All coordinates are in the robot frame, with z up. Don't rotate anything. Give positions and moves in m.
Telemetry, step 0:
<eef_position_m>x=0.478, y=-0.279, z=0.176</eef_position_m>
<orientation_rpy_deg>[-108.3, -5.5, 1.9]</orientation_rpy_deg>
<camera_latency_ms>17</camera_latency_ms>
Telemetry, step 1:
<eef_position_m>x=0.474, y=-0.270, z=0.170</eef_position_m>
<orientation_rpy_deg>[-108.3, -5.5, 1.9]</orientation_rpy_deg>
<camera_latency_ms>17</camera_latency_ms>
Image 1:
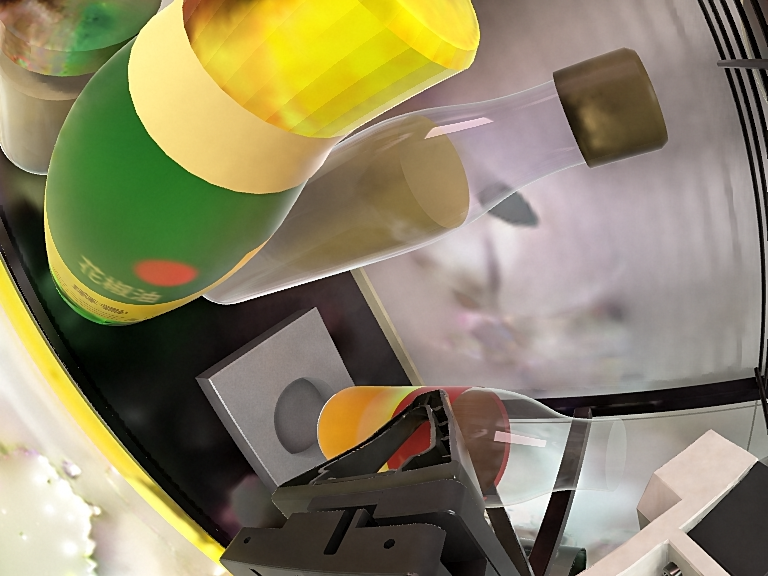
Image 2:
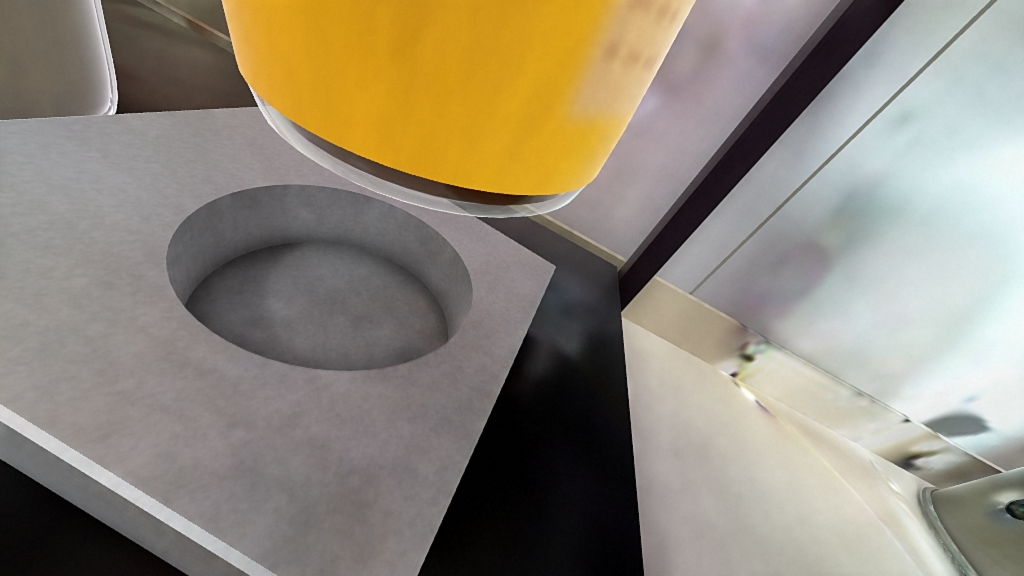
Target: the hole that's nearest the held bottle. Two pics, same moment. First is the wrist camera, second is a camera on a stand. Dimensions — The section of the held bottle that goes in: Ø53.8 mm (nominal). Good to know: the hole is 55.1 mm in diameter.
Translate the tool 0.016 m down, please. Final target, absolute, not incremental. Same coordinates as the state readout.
x=0.474, y=-0.270, z=0.154

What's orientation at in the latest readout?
[-108.3, -5.5, 1.9]

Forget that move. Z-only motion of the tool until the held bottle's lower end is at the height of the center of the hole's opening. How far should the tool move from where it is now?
x=0.000, y=0.000, z=-0.032
